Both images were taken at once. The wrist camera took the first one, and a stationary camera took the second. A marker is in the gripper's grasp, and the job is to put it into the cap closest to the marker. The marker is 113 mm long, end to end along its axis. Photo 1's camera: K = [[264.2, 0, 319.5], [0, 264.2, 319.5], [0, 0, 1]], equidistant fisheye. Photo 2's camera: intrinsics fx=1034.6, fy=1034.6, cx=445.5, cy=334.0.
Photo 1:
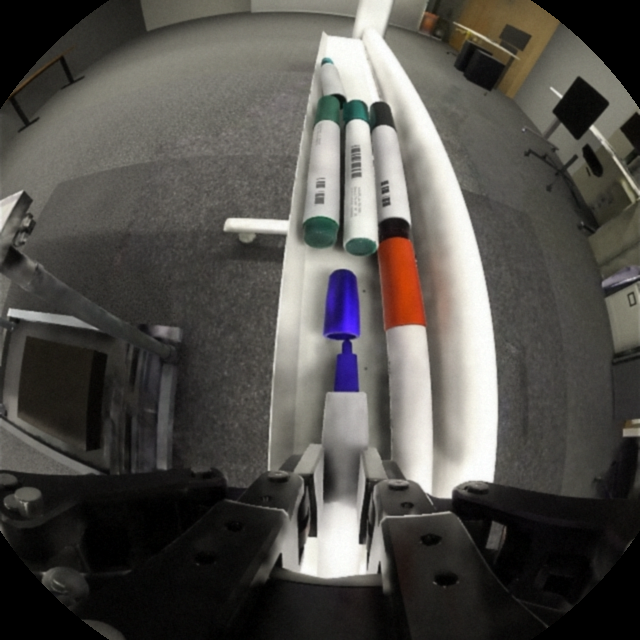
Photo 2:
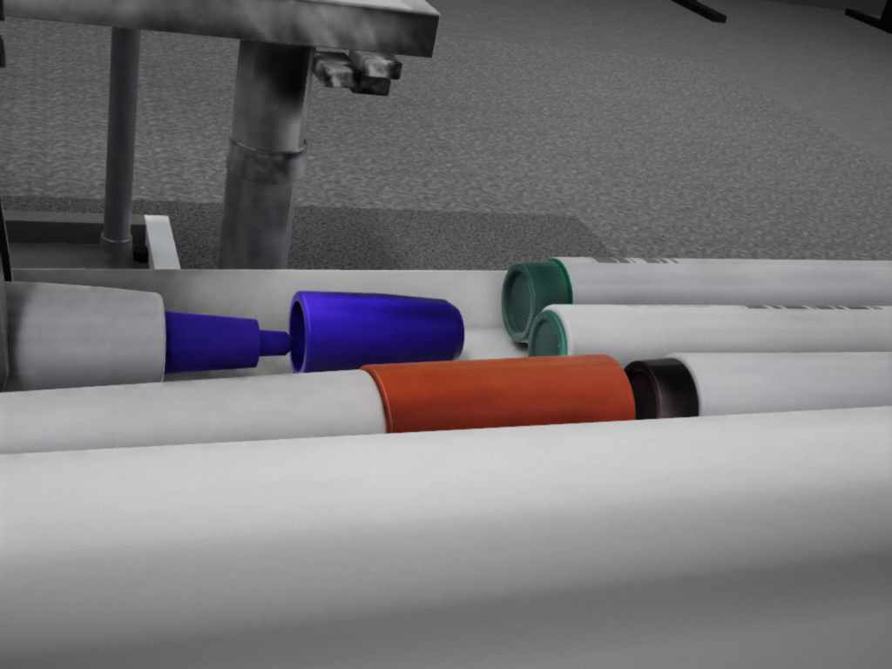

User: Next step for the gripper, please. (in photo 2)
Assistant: Shift the marker 2.0 mm away from the camera. Then guide it straight in.
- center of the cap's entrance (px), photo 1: [341, 336]
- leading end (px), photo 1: [347, 338]
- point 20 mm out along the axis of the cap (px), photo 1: [340, 386]
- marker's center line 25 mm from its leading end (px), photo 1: [346, 400]
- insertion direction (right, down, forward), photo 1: [0.04, -0.96, 0.29]
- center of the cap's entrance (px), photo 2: [297, 336]
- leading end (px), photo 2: [297, 343]
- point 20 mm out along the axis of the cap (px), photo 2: [174, 338]
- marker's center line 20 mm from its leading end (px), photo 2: [173, 342]
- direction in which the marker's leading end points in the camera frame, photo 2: [0.93, 0.01, 0.38]
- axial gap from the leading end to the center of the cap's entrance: 0.5 mm
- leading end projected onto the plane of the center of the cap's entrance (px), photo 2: [300, 343]
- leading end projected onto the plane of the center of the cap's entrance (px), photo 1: [347, 337]
